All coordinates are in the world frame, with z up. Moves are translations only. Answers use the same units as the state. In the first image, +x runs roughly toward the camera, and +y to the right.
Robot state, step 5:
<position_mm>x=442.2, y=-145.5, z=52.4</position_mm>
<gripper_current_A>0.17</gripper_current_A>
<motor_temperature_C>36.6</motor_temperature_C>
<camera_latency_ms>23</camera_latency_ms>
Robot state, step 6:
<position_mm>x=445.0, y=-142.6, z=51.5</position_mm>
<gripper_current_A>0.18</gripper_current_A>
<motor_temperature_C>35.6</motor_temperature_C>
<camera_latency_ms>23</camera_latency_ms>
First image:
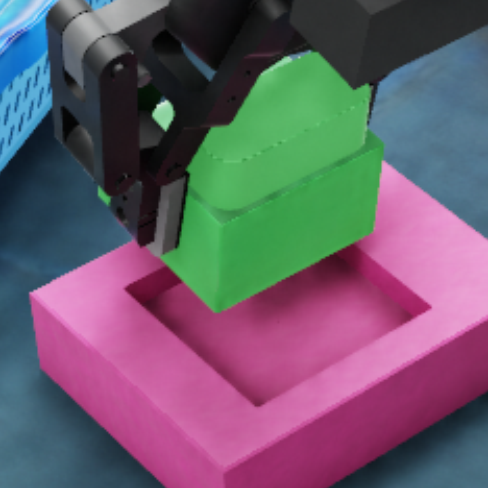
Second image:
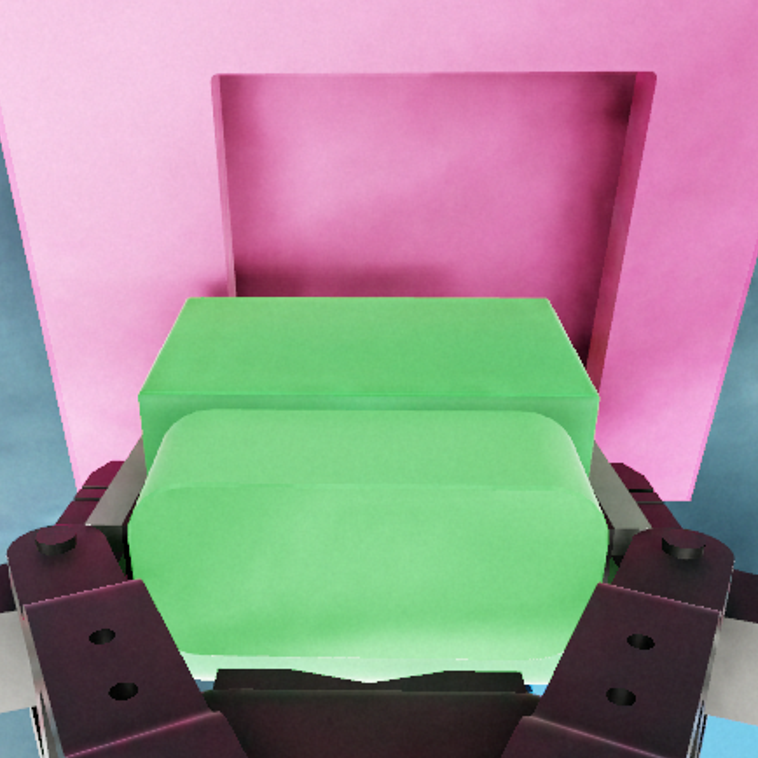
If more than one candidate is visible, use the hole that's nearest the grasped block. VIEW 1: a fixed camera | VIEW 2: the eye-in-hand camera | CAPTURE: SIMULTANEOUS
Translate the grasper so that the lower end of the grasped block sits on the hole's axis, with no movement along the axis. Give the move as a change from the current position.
x=31.0, y=14.8, z=0.0
